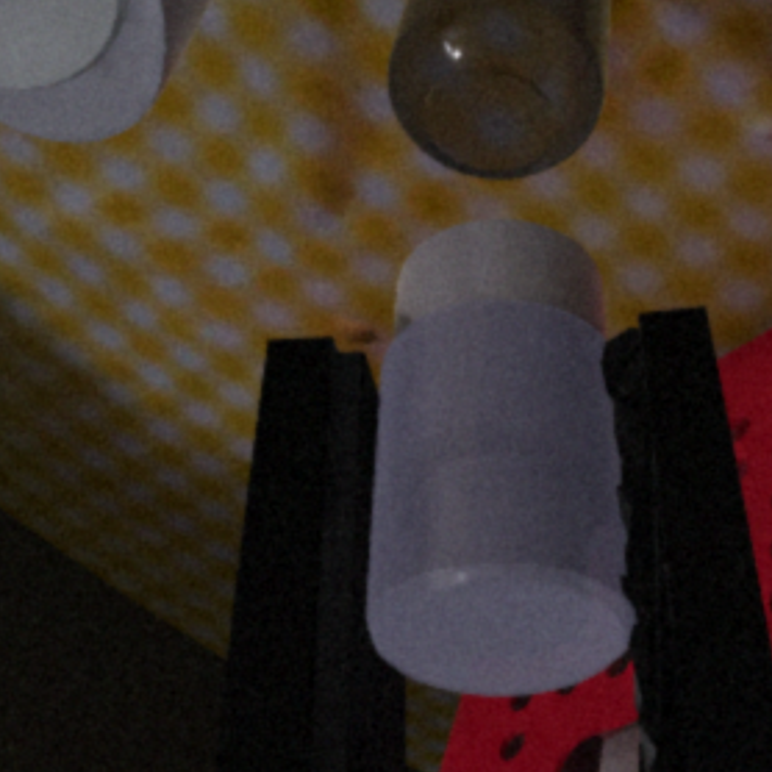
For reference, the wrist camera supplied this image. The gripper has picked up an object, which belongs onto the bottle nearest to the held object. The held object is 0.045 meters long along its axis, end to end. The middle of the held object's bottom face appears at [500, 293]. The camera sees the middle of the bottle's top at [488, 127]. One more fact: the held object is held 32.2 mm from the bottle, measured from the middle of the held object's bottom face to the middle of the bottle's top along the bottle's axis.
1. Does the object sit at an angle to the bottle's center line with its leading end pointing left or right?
Left
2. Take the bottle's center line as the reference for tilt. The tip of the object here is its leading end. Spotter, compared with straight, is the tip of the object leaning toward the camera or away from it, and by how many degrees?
Away from the camera, 2°
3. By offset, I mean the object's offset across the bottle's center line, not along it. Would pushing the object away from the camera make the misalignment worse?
No
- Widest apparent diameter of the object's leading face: 206 px
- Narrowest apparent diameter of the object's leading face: 141 px
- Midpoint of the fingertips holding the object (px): [500, 409]
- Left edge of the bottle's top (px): [420, 115]
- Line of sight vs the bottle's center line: 40°
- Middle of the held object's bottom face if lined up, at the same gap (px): [455, 302]
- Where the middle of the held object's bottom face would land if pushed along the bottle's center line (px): [526, 117]
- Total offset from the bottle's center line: 5.5 mm
